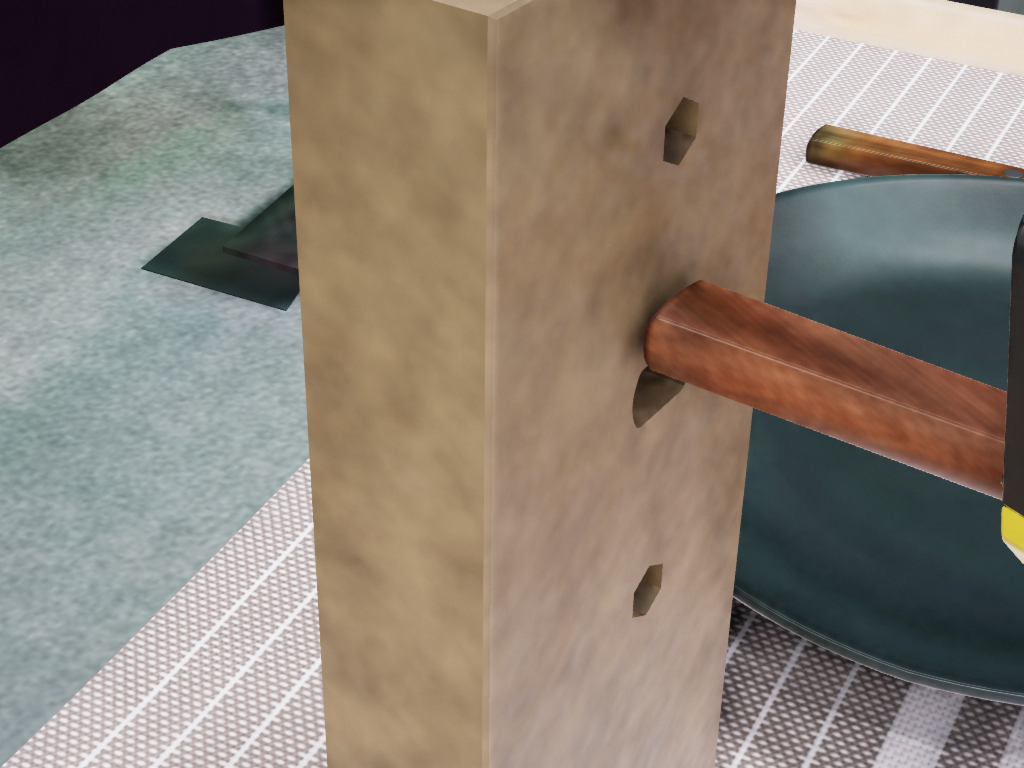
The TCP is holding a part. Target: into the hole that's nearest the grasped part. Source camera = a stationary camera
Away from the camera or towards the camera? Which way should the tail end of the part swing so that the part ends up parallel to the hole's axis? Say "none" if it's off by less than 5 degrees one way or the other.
none
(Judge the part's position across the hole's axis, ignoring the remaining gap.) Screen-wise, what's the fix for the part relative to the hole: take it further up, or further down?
Take it further down on the screen.
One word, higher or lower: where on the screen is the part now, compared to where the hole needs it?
higher
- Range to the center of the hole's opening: 28.0 cm
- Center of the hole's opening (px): (662, 380)
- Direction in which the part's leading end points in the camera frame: [-0.82, -0.33, 0.46]
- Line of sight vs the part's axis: 66 degrees
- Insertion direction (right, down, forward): [-0.82, -0.33, 0.47]
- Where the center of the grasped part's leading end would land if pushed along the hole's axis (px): (658, 318)
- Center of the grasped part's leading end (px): (662, 319)
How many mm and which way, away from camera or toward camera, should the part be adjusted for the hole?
9.5 mm away from the camera.
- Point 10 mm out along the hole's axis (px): (720, 402)
